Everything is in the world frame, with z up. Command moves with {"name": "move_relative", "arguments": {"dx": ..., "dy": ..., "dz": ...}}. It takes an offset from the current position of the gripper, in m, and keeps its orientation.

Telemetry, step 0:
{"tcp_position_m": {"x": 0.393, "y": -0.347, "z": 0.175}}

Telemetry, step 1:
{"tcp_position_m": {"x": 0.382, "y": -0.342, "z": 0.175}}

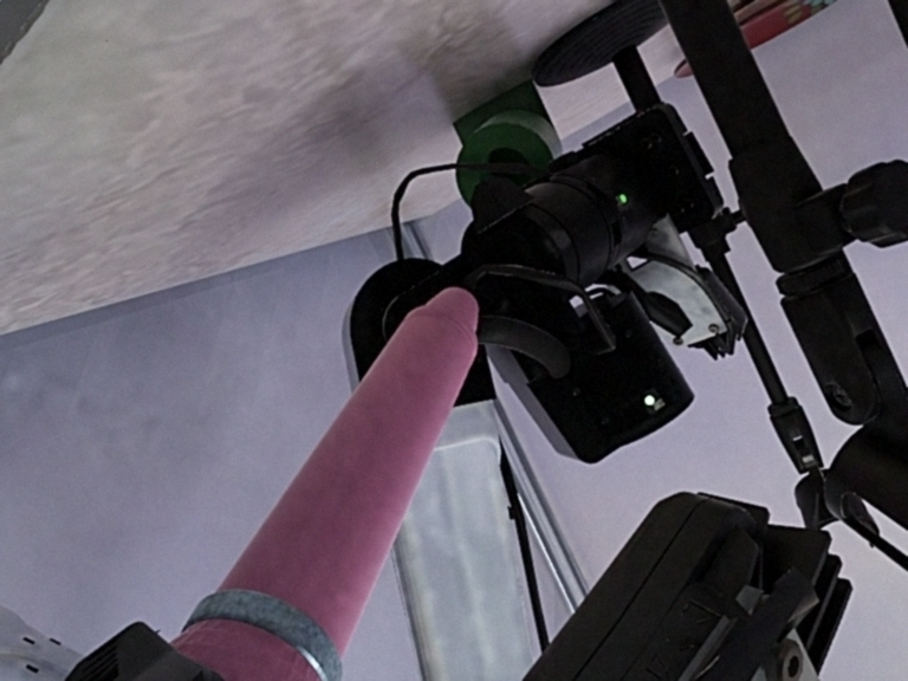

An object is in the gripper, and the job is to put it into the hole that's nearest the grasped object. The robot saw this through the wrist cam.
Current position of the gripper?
{"x": 0.382, "y": -0.342, "z": 0.175}

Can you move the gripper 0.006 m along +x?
{"name": "move_relative", "arguments": {"dx": 0.006, "dy": 0.000, "dz": 0.000}}
